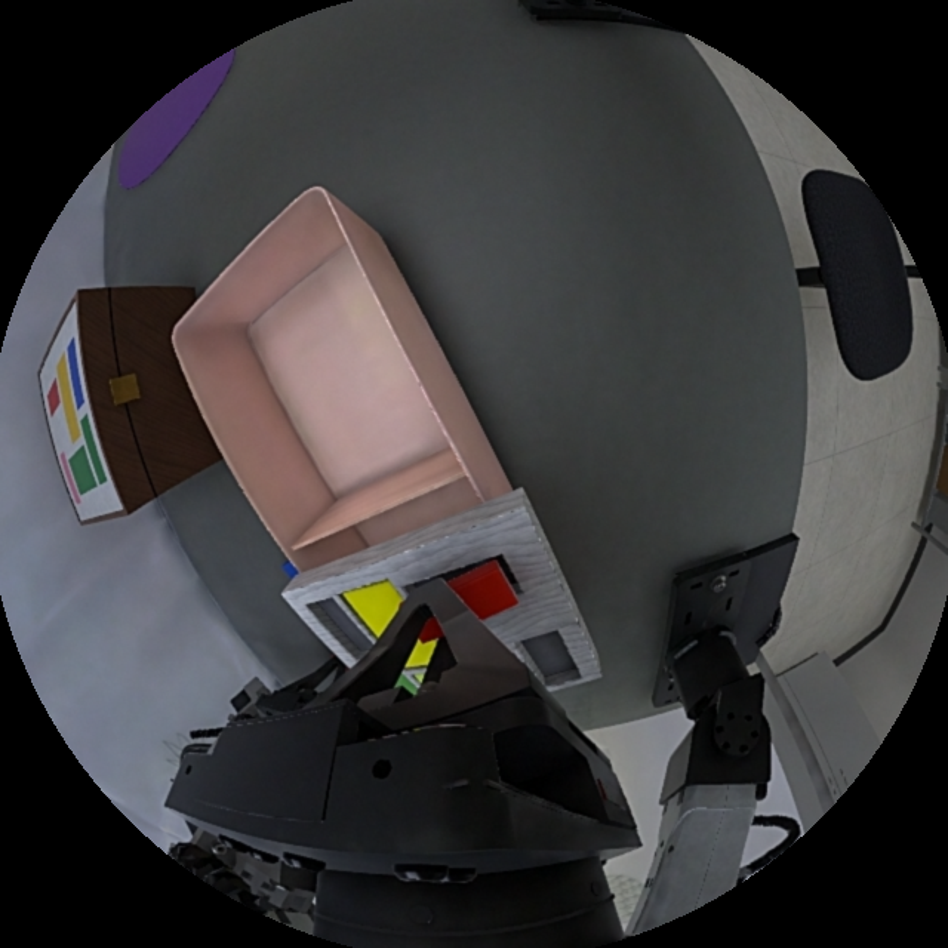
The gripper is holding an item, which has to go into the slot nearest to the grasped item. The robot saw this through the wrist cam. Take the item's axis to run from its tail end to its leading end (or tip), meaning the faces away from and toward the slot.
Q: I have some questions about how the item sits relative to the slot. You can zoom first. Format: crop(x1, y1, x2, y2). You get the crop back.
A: crop(350, 460, 570, 680)
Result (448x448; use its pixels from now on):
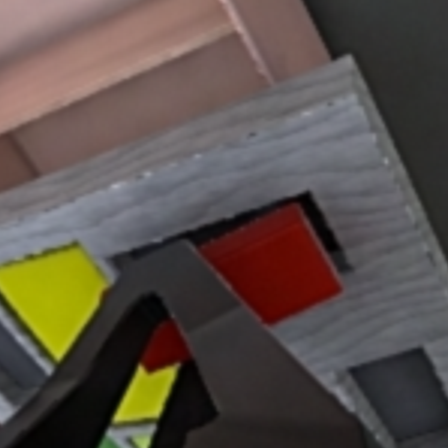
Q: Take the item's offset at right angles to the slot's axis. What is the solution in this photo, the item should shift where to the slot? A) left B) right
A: B
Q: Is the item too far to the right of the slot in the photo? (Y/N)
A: N
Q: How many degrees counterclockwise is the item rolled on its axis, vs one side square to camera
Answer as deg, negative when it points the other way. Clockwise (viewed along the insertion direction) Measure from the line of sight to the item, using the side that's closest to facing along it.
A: 27
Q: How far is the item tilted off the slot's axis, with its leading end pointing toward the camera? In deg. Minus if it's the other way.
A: -9
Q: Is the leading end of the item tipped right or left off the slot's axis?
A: Left
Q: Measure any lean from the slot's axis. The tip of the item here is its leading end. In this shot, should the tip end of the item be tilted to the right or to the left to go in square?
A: It should be tilted to the right.
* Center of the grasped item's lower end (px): (218, 282)
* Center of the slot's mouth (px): (226, 267)
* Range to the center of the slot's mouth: 14.1 cm
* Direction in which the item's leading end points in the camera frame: [-0.07, -0.26, 0.96]
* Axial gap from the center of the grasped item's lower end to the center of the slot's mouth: 5.2 mm
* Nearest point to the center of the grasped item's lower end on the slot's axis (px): (223, 284)
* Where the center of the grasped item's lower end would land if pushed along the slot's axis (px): (221, 265)
